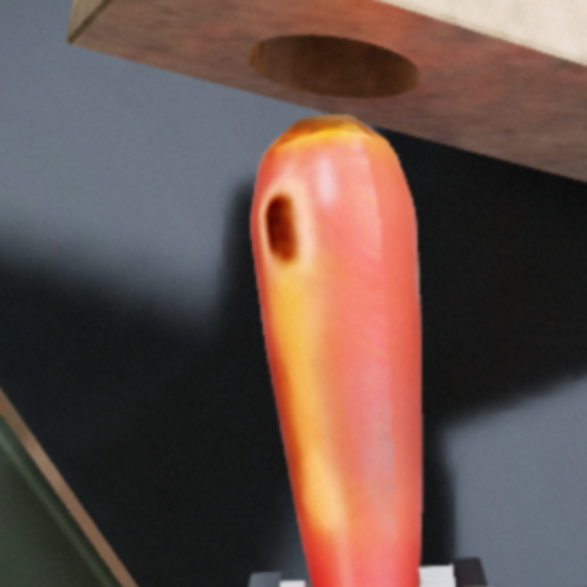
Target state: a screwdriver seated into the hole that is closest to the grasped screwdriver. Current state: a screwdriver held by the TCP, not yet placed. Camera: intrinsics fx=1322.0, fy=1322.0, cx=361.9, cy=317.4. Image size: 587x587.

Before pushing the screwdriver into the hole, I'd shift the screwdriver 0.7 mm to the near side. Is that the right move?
Not yet. Swing the screwdriver's rear end 12° left and 7° to the near side, pivoting on its leading end. Then make that move, and guide it straight in.
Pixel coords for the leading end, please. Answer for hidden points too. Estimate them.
(323, 120)
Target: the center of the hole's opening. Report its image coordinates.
(333, 68)
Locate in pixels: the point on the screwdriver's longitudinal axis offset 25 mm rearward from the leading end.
(341, 318)
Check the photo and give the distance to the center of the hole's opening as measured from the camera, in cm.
17.0 cm
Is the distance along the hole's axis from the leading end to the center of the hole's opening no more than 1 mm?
No
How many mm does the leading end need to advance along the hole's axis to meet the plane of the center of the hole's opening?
6.7 mm
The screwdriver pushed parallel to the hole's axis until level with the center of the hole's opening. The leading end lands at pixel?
(330, 69)
